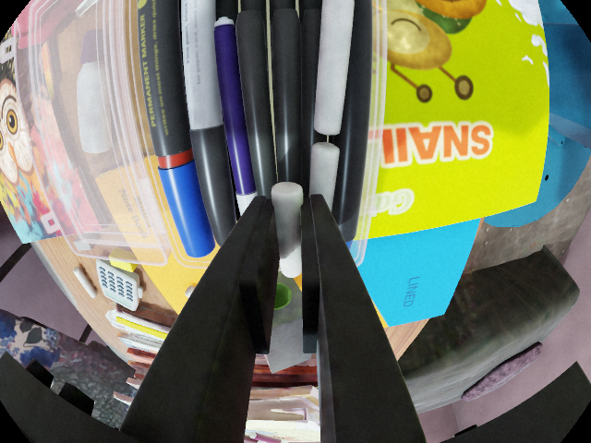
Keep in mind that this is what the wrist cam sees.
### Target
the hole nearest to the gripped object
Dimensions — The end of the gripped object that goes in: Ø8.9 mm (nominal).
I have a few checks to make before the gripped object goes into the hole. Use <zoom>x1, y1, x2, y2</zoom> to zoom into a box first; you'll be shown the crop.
<zoom>190, 170, 360, 340</zoom>
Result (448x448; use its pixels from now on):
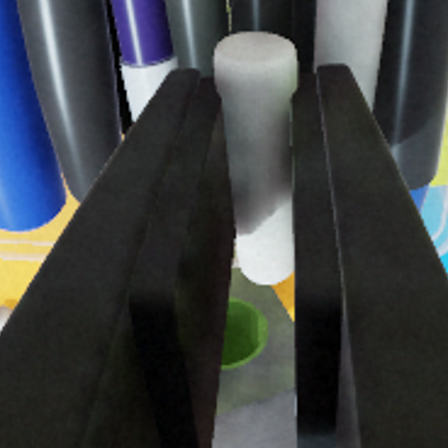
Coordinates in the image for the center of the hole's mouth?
(221, 331)
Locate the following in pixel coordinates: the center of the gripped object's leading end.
(268, 264)
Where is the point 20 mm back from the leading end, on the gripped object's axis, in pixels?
(261, 161)
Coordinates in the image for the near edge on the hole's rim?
(223, 365)
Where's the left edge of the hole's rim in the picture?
(179, 334)
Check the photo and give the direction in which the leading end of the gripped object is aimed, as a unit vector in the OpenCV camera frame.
[0.03, 0.78, 0.63]
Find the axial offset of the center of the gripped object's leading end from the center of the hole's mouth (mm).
15.1
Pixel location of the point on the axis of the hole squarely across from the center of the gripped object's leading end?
(213, 266)
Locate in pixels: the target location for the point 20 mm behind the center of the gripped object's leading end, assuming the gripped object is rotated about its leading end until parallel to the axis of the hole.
(264, 151)
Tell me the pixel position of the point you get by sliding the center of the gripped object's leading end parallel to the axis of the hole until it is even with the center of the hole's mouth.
(271, 330)
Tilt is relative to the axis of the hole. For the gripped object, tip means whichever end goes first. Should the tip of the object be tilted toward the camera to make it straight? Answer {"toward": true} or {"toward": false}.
{"toward": true}
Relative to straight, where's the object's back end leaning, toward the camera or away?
It's leaning toward the camera.
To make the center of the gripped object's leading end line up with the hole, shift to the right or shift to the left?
Left
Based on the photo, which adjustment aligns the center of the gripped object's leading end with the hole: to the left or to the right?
Left
